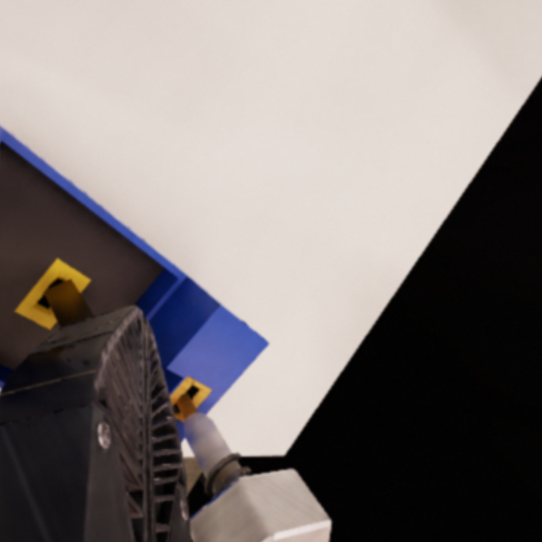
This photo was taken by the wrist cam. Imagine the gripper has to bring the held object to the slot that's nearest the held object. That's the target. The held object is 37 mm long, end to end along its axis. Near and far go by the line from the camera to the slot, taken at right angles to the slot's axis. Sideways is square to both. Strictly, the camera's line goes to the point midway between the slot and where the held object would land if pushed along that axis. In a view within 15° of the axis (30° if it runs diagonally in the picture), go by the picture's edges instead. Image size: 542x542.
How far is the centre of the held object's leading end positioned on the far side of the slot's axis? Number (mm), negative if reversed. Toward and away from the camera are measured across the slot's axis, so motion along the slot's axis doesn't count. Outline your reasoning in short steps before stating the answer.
Leading end at (59,289), slot at (53,295)
Gap along the axis ≈ 0.7 mm
Pushed straight in, it lands at (58,288)
Its miss has a component of 4.0 px towards the camera
Scale that way ≈ 2.17 px/mm
Offset = 4.0 / 2.17 = 1.8 mm
Answer: -1.8
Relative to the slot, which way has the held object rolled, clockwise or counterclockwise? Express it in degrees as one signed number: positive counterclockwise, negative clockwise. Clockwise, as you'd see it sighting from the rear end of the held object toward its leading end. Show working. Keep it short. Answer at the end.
Across its leading end, its midline runs from (45,295) to (72,282)
Matched to the slot, that would run from (49,300) to (68,277)
So it's rolled about 31° clockwise
Answer: -31
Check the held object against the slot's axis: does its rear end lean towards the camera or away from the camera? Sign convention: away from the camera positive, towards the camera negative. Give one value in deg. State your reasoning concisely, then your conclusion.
Leading end at (59,289)
20 mm back along its center line: (75,319)
If it were straight, that would be at (75,318)
The difference has a component of 0.7 px away from the camera
At about 2.32 px/mm, that's 0.7 / 2.32 = 0.3 mm
Its rear end leans asin(0.3 / 20) = 1° that way, so its leading end points towards the camera
Answer: 1
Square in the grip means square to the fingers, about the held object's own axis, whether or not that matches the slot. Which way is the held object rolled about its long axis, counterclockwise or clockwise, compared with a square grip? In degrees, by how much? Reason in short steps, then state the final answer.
Across its leading end, its midline runs from (45,295) to (72,282)
Square in the fingers, that would run from (46,298) to (71,280)
So it's rolled about 14° clockwise
Answer: Clockwise, 14 degrees
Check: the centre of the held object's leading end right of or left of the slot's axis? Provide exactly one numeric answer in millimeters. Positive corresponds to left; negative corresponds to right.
-2.9
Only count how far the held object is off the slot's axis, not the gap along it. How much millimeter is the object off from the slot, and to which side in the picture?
2.9 mm to the right
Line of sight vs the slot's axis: 35 degrees
